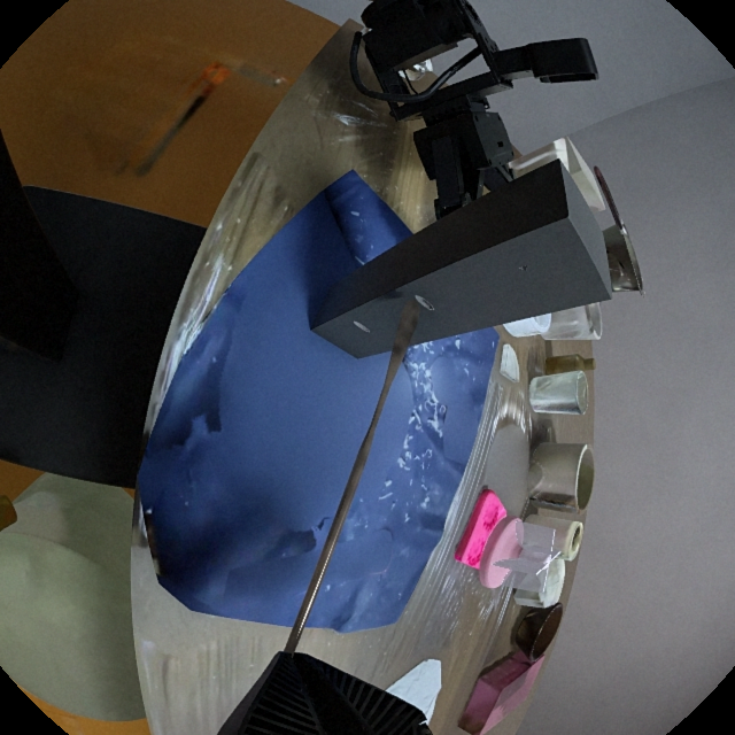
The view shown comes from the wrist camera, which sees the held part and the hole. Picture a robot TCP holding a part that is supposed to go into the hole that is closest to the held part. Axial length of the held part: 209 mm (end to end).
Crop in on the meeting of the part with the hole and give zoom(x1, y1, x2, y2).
zoom(340, 240, 460, 360)
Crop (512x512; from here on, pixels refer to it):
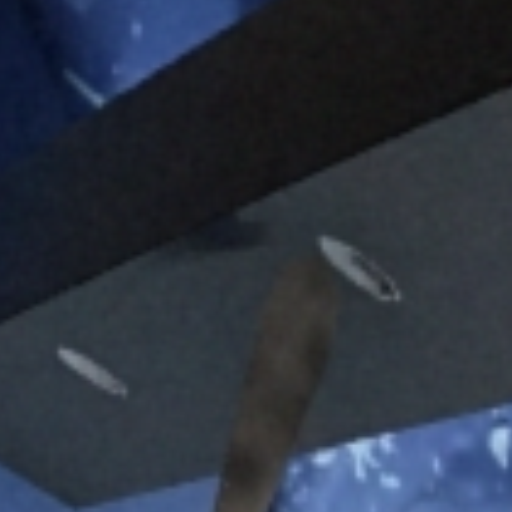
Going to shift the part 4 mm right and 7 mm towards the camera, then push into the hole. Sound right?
No. That move goes the wrong way. Shift the part 4 mm right and 7 mm away from the camera. Then push it straight in.
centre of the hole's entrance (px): x=359, y=269
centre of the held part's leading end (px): x=321, y=258
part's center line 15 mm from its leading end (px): x=283, y=378
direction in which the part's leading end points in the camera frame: [0.32, -0.88, 0.36]
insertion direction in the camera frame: [0.32, -0.88, 0.35]
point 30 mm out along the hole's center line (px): x=286, y=510
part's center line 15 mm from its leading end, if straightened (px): x=283, y=378
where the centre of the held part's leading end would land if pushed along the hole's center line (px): x=332, y=224
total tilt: 1°
